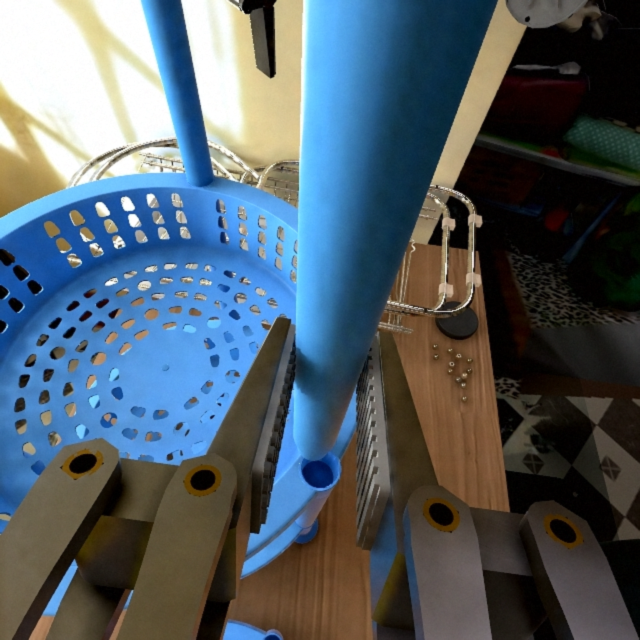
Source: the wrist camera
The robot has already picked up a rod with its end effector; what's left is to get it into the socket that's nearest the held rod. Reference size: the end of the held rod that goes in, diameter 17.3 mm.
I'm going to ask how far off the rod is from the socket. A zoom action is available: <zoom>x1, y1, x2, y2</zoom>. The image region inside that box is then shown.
<zoom>230, 400, 370, 540</zoom>
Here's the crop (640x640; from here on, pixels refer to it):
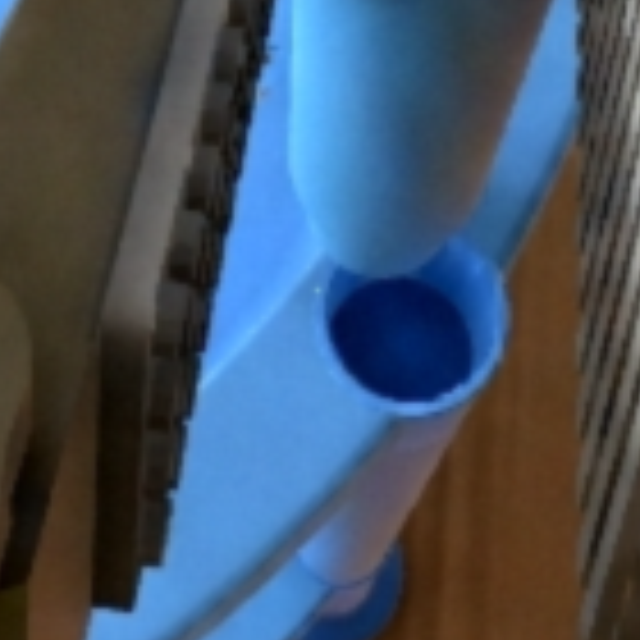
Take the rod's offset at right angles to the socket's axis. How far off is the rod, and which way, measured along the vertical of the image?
11 mm toward the top
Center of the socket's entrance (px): (411, 311)
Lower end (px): (380, 202)
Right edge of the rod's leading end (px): (454, 203)
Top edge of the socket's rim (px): (411, 225)
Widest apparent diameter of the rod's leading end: 151 px
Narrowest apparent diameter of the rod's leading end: 148 px
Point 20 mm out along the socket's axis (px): (424, 271)
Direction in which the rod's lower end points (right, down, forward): [-0.06, 0.53, 0.85]
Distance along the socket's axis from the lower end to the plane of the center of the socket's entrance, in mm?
Hard to tell when looking along the axis: about 0 to 10 mm. A look from the side would help.
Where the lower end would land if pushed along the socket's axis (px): (377, 216)
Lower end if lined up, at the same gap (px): (415, 299)
